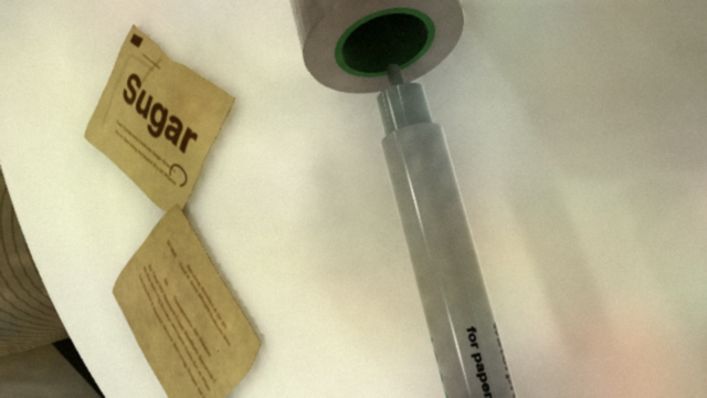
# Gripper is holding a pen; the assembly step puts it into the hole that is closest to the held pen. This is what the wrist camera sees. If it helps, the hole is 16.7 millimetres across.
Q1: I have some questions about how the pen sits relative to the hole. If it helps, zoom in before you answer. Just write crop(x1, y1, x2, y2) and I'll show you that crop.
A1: crop(190, 0, 500, 310)
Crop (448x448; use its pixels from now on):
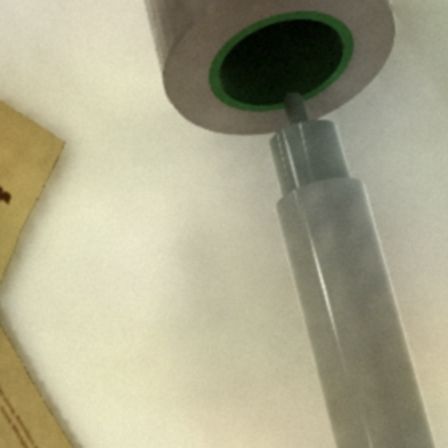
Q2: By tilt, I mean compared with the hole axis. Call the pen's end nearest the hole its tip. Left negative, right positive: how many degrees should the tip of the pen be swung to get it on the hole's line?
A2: -2°
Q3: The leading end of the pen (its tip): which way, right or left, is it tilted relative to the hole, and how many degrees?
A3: Right, 2°
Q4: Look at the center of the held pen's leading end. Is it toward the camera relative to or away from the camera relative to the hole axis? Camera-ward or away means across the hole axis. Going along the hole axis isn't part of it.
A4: away
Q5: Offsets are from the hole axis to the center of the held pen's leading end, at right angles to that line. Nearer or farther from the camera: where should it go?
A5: nearer
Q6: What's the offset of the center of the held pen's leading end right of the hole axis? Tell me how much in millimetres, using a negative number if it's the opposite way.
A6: 0.1
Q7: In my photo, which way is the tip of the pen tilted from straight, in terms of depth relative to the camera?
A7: Toward the camera
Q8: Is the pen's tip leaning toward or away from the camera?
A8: It's leaning toward the camera.
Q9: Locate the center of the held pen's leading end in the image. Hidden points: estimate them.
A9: (291, 93)
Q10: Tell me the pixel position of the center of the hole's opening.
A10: (281, 65)
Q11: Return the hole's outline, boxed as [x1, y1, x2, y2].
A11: [218, 19, 343, 105]
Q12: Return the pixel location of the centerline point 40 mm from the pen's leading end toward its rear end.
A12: (369, 385)
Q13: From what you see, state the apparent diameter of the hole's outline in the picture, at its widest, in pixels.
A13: 130 px
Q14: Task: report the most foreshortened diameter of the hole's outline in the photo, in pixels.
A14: 78 px
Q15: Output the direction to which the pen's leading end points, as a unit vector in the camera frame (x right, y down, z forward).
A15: [-0.21, -0.94, 0.28]
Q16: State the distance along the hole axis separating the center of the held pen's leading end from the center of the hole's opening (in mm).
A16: 2.1 mm
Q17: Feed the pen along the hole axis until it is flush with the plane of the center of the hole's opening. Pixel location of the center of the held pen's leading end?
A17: (287, 80)
